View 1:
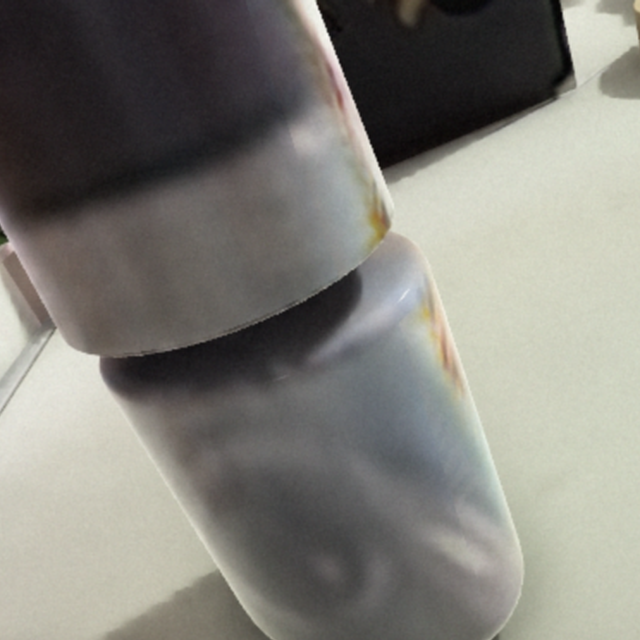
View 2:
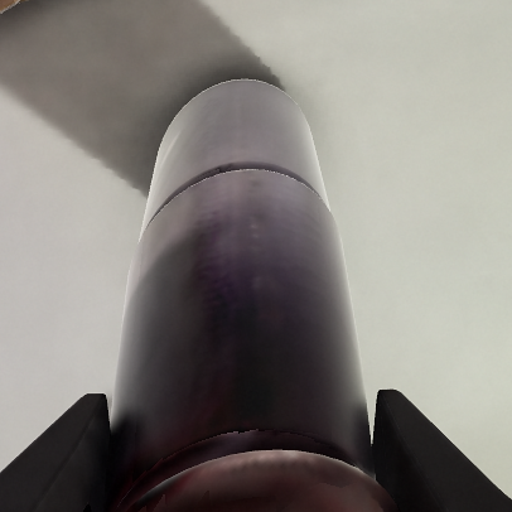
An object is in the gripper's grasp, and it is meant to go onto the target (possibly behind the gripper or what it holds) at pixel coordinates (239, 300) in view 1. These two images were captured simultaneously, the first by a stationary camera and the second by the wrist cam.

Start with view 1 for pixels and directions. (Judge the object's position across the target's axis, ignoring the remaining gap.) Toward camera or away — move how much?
1 mm toward the camera.
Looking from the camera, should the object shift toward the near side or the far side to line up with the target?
Near side
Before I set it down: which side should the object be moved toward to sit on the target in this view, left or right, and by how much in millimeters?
Right, 2 millimeters
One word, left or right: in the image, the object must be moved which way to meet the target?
right
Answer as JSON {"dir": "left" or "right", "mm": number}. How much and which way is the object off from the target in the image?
{"dir": "left", "mm": 2}
